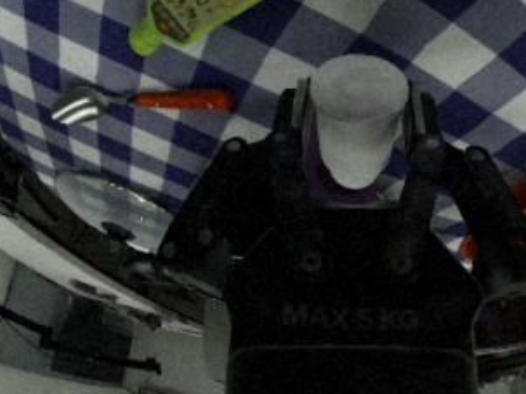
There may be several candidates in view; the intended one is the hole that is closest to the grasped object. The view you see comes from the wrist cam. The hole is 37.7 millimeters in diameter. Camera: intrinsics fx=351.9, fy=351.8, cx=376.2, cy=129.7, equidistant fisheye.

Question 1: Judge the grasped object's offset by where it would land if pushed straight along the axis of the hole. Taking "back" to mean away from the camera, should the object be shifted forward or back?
back
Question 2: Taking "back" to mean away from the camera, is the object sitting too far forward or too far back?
too far forward
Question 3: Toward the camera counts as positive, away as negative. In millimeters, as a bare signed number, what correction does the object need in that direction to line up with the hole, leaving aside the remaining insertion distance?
-20.3
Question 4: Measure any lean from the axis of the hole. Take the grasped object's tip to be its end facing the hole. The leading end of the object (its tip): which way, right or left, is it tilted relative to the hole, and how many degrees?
Right, 9°
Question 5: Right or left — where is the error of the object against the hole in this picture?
Right
